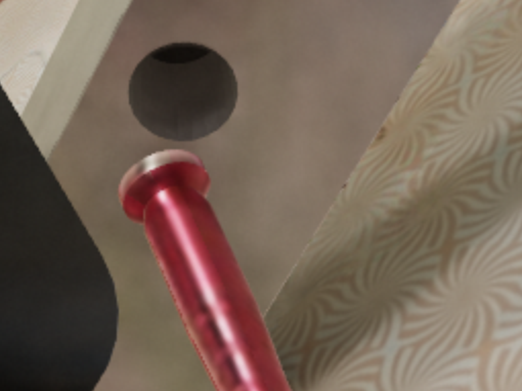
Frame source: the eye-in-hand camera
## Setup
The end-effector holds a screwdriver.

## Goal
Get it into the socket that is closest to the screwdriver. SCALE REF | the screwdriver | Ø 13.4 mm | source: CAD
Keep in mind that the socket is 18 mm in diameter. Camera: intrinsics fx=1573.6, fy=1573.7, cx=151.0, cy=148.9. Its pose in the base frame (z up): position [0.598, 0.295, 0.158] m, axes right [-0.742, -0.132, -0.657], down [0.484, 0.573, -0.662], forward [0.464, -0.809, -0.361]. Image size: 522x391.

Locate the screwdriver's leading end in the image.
[159, 177]
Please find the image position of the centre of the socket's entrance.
[183, 92]
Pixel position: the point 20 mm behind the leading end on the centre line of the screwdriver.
[204, 279]
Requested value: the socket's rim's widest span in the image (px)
110
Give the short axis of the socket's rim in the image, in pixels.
99
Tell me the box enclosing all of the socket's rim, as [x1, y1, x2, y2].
[127, 42, 237, 141]
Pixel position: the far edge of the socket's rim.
[185, 141]
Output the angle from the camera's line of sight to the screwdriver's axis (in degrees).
50.8
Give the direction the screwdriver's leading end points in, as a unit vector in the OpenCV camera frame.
[-0.31, -0.70, 0.65]
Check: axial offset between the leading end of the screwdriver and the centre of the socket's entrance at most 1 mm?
no
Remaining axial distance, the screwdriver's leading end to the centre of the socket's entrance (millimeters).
29.9 mm
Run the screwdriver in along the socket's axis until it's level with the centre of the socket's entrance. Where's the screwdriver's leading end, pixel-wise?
[156, 89]
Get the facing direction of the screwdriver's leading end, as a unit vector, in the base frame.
[0.19, -0.88, 0.43]
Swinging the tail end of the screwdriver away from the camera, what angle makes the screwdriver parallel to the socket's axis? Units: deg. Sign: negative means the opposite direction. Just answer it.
-20.1
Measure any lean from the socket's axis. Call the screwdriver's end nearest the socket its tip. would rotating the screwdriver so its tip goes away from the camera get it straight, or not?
yes
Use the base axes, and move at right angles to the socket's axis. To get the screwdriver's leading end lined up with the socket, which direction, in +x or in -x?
-x
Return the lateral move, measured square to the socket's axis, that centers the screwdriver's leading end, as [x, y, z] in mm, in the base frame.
[-3.0, -0.6, -3.3]
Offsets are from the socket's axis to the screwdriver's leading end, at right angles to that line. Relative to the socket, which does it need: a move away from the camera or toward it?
away
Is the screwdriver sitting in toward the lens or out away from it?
in
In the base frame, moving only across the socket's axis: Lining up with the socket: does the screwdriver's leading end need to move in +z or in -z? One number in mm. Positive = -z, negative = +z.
3.3
